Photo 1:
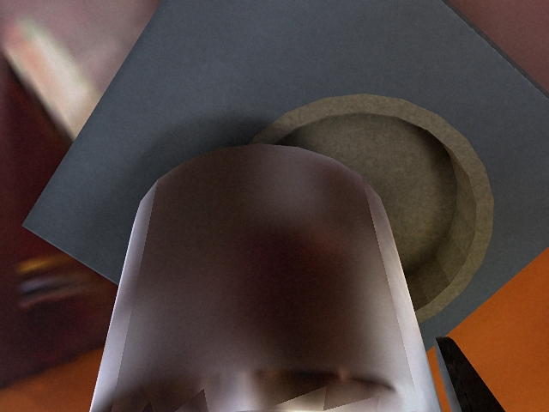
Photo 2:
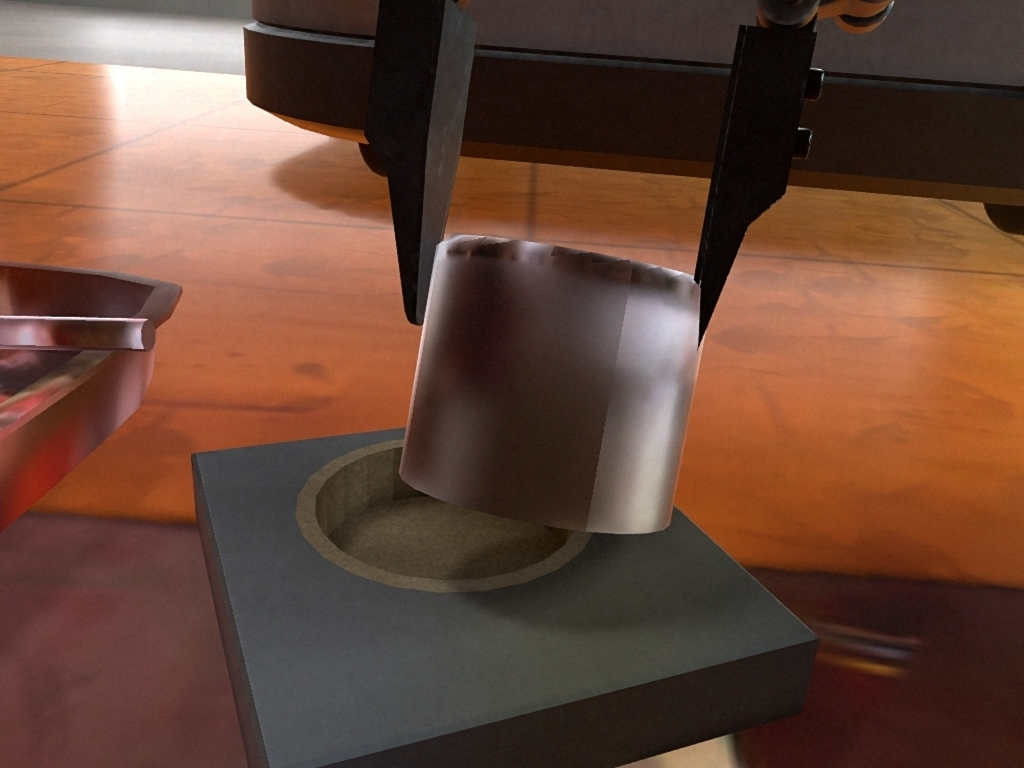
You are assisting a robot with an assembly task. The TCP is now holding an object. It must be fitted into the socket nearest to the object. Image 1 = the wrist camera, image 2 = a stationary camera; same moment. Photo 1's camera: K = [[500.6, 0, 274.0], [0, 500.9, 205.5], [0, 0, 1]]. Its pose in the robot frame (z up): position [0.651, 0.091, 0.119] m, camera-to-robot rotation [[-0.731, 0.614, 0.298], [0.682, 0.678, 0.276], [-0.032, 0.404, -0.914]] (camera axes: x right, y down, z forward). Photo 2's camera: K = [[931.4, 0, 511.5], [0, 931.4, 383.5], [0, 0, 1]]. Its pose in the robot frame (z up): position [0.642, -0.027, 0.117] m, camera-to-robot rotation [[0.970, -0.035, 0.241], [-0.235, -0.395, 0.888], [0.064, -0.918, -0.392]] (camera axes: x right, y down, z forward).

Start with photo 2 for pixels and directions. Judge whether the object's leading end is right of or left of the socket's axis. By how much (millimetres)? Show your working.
Leading end at [533, 494], socket at [447, 503]
Gap along the axis ≈ 9.3 mm
Pushed straight in, it lands at [530, 535]
Its miss has a component of 85.0 px right
Scale that way ≈ 4.92 px/mm
Offset = 85.0 / 4.92 = 17.3 mm
Answer: Right, 17.3 mm
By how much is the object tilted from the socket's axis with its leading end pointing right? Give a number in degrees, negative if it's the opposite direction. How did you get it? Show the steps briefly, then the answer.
Leading end at [533, 494]
30 mm back along its center line: [561, 342]
If it were straight, that would be at [546, 351]
The difference has a component of 18.0 px right
At about 5.35 px/mm, that's 18.0 / 5.35 = 3.4 mm
Its back end leans asin(3.4 / 30) = 7° that way, so its leading end points left
Answer: -7
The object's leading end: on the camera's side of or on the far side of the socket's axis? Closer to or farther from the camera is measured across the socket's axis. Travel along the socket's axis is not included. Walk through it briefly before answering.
Photo 2: leading end at [533, 494], socket at [447, 503]
Photo 1: leading end at [262, 245], socket at [353, 230]
Let g be the gap along the axis, d the offset away from photo 2's camera, and s the offset to the right in photo 2
s ≈ 17.3 mm
In photo 2 it looks 2.2 mm out along the axis: 0.86 g + 0.51 d - 0.03 s = 2.2
In photo 1 it looks -1.4 mm out along the axis: 0.46 g + 0.86 d + 0.2 s = -1.4
Solving: g = 9.5 mm, d = -10.8 mm
Answer: Camera's side
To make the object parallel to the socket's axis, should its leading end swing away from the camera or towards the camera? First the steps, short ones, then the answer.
If it were straight, the object would be seen about 60° from end-on
It's seen about 80° from end-on
Its back end leans 80 - 60 = 20° away from the camera, so its leading end points towards the camera
Answer: Away
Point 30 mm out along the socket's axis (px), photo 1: [373, 309]
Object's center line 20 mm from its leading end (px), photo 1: [263, 327]
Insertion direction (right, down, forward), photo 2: [-0.06, 0.92, 0.39]
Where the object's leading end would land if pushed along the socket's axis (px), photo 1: [264, 225]
